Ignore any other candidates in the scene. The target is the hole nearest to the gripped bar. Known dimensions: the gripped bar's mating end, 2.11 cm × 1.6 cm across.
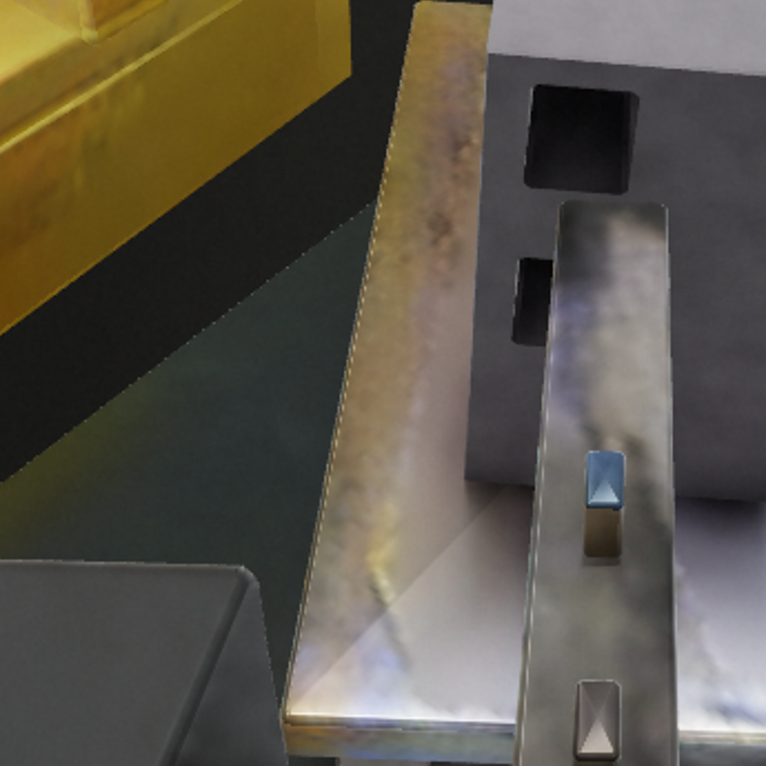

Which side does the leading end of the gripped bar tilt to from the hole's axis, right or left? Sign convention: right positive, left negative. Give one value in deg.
0

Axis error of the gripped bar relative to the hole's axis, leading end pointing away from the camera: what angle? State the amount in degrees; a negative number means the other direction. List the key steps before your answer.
Leading end at (611, 253)
50 mm back along its center line: (603, 527)
If it were straight, that would be at (600, 558)
The difference has a component of 28.8 px toward the camera
At about 4.96 px/mm, that's 28.8 / 4.96 = 5.8 mm
Its rear end leans asin(5.8 / 50) = 7° that way, so its leading end points away from the camera
So: 7

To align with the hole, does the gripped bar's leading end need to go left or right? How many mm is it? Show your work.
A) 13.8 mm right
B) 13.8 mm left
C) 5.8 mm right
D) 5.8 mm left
Leading end at (611, 253), hole at (580, 141)
Gap along the axis ≈ 24.7 mm
Pushed straight in, it lands at (615, 141)
Its miss has a component of 35.3 px right
Scale that way ≈ 6.1 px/mm
Offset = 35.3 / 6.1 = 5.8 mm
So: D

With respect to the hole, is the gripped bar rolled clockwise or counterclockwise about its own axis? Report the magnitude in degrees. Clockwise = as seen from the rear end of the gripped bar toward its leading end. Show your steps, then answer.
Across its leading end, its midline runs from (558, 252) to (664, 255)
Matched to the hole, that would run from (558, 249) to (664, 258)
So it's rolled about 4° counterclockwise
So: 4 degrees counterclockwise

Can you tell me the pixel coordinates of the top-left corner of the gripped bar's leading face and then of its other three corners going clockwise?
(559, 195), (667, 199), (662, 309), (557, 306)

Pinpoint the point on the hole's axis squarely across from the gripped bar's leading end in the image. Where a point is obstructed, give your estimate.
(573, 253)
